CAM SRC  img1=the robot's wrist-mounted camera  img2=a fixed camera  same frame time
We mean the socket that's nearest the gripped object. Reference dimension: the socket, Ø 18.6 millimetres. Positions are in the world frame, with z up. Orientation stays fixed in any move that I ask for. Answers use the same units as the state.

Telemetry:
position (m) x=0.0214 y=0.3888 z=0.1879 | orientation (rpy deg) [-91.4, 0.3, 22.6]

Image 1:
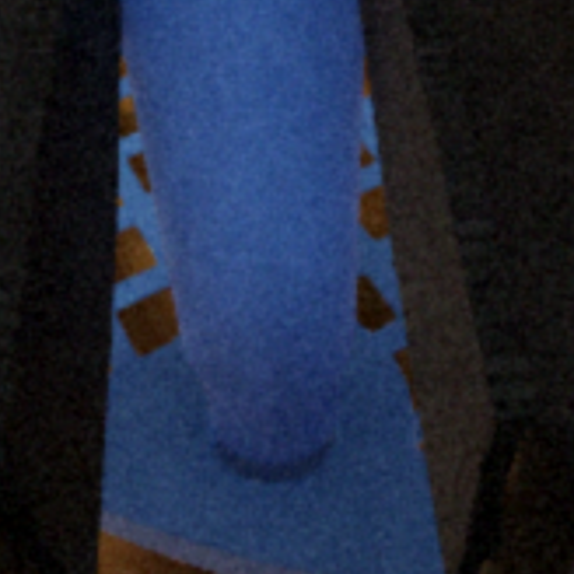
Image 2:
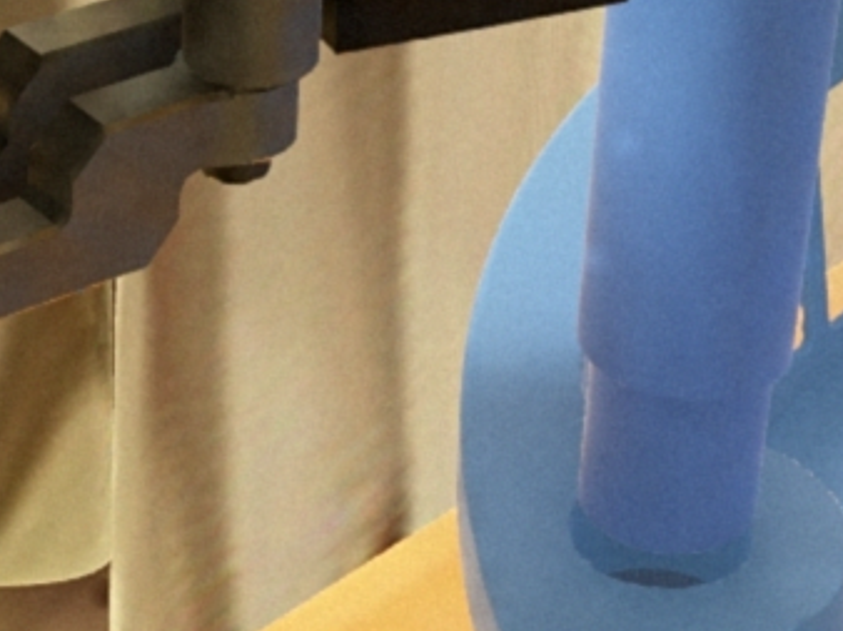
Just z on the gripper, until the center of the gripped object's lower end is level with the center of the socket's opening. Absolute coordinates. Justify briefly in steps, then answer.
Now at x=0.0214 y=0.3888 z=0.1879
Move by x=0.0000 y=0.0000 z=-0.0031
x: 0.0214 + 0.0000 = 0.0214
y: 0.3888 + 0.0000 = 0.3888
z: 0.1879 - 0.0031 = 0.1848
So: x=0.0214 y=0.3888 z=0.1848
